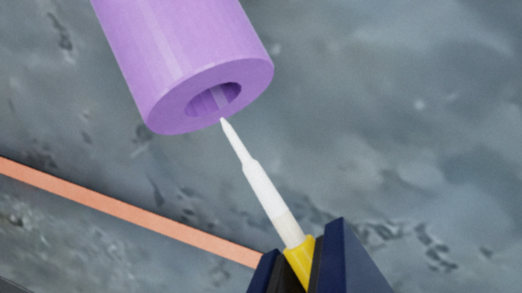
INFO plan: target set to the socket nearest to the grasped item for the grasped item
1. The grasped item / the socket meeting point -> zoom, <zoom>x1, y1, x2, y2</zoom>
<zoom>150, 50, 370, 270</zoom>
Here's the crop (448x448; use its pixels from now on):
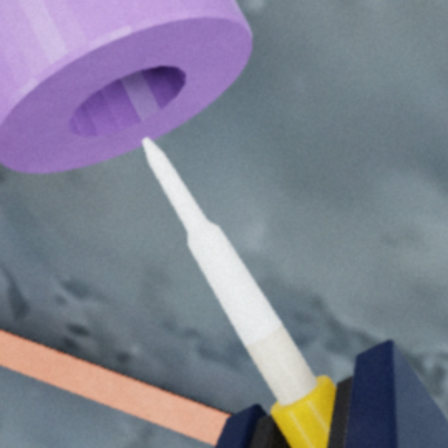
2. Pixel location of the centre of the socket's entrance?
(128, 102)
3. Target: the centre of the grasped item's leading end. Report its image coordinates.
(144, 139)
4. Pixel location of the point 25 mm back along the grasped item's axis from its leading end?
(292, 383)
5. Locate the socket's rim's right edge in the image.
(186, 74)
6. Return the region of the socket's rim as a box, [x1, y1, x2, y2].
[68, 66, 185, 136]
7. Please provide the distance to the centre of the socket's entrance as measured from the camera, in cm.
7.3 cm
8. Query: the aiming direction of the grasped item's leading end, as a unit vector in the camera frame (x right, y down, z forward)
[-0.52, -0.86, 0.03]
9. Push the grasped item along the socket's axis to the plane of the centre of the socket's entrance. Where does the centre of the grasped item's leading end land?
(121, 91)
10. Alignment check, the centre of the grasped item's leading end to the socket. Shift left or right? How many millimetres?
right, 0.1 mm
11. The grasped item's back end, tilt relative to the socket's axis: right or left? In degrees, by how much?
right, 5°
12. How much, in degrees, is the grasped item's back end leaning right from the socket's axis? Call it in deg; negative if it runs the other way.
5
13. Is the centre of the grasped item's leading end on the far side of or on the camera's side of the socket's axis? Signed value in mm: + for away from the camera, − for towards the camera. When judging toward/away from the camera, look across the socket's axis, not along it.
-3.1
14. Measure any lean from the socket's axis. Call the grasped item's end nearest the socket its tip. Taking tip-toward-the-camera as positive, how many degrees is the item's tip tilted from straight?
11 degrees
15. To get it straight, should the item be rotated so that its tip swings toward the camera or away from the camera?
Away from the camera
